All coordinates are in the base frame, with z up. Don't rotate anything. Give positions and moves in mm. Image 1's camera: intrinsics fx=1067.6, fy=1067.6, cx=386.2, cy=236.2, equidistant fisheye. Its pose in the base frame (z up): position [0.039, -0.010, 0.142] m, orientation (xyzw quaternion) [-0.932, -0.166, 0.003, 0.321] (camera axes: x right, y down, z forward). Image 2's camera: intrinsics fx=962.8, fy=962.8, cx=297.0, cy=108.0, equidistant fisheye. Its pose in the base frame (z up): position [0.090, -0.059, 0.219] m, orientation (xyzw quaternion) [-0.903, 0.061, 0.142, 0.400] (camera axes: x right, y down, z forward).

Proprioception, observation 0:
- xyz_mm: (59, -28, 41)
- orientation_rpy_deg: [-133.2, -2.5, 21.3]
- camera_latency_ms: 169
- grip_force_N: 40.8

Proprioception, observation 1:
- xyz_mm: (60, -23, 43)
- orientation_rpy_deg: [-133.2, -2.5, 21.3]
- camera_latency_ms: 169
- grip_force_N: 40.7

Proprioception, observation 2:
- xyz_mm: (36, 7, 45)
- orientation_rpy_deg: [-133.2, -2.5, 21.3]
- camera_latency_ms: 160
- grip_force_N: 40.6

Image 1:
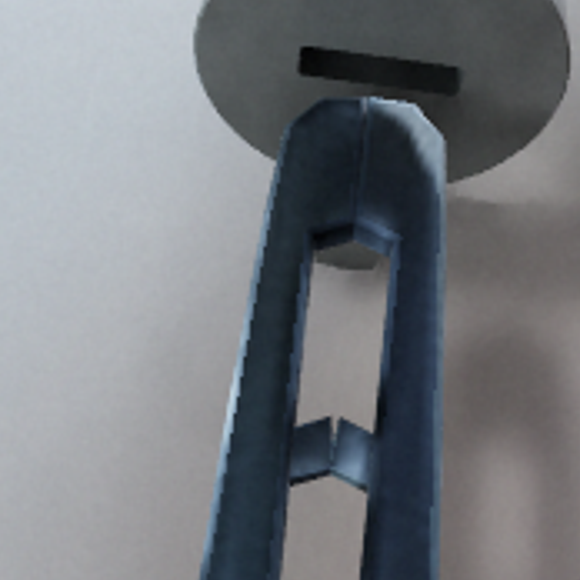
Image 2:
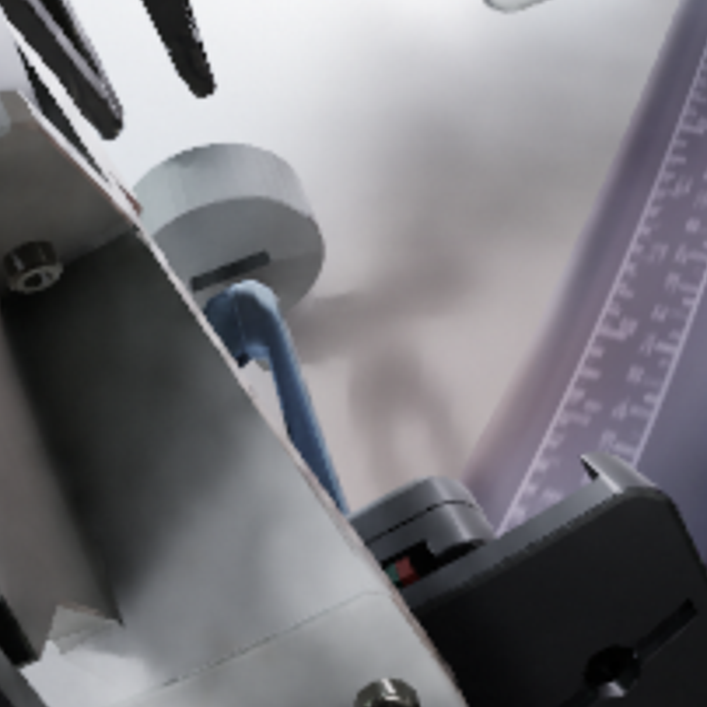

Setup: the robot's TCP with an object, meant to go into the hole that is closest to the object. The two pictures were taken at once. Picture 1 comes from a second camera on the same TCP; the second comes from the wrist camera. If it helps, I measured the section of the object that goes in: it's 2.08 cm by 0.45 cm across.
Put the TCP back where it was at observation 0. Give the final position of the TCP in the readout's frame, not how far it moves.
(59, -28, 41)
